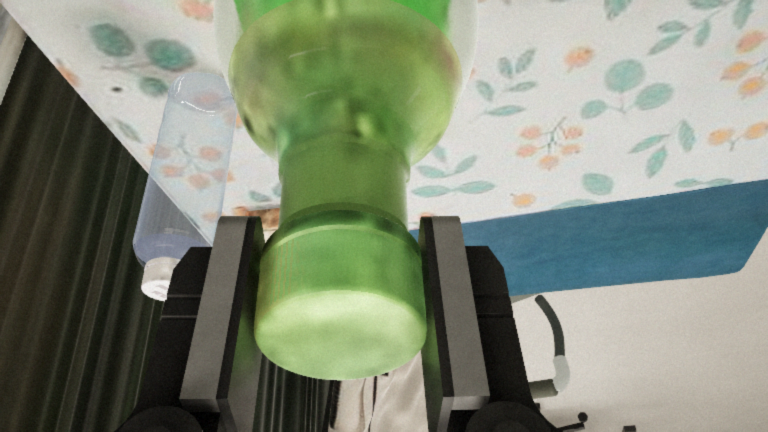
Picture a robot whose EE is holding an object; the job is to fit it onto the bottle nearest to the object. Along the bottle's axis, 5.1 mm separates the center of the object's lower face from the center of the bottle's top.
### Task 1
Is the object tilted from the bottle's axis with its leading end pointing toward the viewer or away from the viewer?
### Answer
Away
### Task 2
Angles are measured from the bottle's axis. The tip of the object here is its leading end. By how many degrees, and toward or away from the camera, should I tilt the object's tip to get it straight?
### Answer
9 degrees, toward the camera.
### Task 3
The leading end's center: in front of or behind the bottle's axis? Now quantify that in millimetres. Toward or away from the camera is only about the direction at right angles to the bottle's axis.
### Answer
0 mm
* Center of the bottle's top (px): (343, 239)
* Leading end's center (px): (342, 263)
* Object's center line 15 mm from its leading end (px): (341, 332)
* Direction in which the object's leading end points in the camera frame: [-0.03, -0.74, 0.67]
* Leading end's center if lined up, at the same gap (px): (342, 262)
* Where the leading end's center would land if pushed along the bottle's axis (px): (342, 240)
